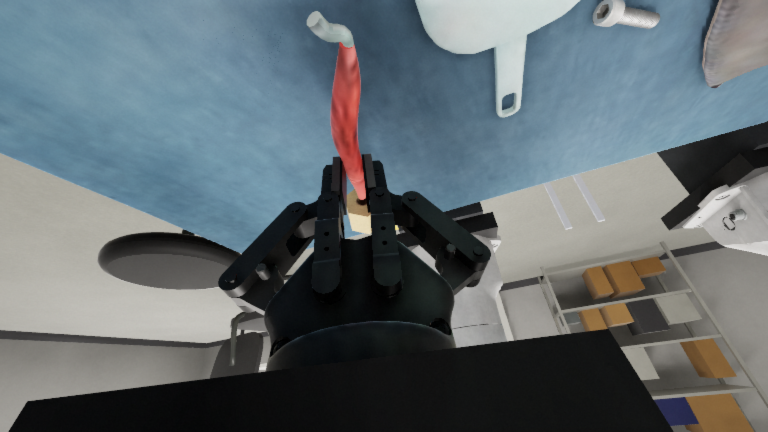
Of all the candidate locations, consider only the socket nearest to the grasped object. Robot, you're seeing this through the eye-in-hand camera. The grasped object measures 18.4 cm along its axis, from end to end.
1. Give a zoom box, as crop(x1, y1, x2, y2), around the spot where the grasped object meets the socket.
crop(320, 140, 420, 240)
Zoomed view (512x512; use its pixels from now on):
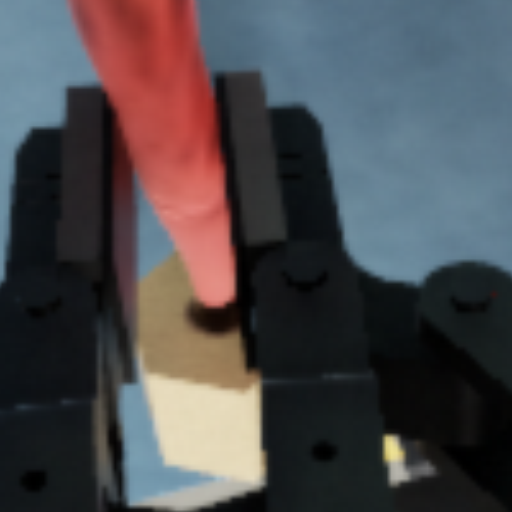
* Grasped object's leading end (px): (215, 286)
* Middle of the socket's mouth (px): (218, 311)
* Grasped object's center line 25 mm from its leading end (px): (207, 240)
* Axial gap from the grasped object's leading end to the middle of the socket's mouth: 11.7 mm
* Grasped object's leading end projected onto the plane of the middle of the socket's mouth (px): (219, 319)
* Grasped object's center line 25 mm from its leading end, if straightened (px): (205, 205)
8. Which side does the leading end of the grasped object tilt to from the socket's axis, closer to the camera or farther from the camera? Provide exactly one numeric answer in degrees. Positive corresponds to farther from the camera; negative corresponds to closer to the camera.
16
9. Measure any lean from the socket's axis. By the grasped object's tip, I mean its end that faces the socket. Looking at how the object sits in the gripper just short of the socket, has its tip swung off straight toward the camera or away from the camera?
Its tip has swung 16° away from the camera.
